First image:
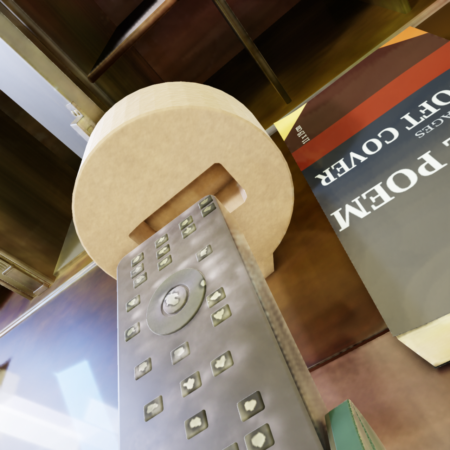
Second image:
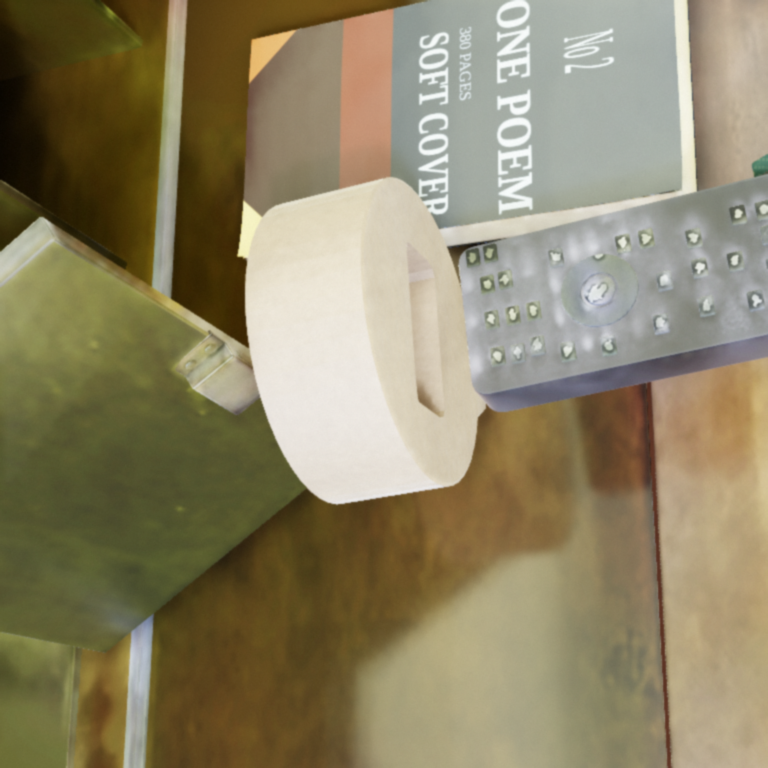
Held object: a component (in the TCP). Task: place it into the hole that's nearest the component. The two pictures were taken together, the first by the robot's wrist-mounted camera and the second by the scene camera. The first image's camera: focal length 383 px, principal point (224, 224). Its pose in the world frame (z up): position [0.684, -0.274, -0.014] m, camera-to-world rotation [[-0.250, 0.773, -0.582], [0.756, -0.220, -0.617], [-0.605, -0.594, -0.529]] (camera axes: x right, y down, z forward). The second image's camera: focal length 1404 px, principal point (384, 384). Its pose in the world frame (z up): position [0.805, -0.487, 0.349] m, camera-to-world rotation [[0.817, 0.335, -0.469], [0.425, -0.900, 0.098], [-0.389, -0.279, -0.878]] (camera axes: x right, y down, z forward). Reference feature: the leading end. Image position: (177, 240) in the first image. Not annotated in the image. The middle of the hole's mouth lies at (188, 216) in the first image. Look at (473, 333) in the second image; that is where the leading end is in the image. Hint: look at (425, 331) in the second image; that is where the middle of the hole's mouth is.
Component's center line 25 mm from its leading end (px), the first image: (185, 273)
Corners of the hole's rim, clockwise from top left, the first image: (126, 234), (217, 160), (251, 197), (163, 264)
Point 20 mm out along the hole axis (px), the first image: (192, 237)
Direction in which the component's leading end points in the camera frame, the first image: [-0.23, -0.55, 0.80]
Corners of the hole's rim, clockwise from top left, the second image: (406, 239), (433, 267), (445, 421), (417, 400)
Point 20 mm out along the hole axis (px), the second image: (476, 320)
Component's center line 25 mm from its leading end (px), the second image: (540, 318)
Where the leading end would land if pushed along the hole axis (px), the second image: (422, 343)
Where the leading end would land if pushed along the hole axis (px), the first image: (174, 218)

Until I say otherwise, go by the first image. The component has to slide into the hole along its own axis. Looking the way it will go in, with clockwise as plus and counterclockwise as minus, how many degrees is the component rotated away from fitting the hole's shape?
+3°

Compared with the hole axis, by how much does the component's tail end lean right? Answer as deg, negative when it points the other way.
+3

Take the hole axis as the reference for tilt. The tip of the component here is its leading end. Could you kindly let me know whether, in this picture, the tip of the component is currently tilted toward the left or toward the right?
The tip is tilted toward the left.

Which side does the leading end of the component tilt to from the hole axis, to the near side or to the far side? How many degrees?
Near side, 1°

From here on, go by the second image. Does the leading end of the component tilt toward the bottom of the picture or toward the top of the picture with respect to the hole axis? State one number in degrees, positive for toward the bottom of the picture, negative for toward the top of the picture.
+1
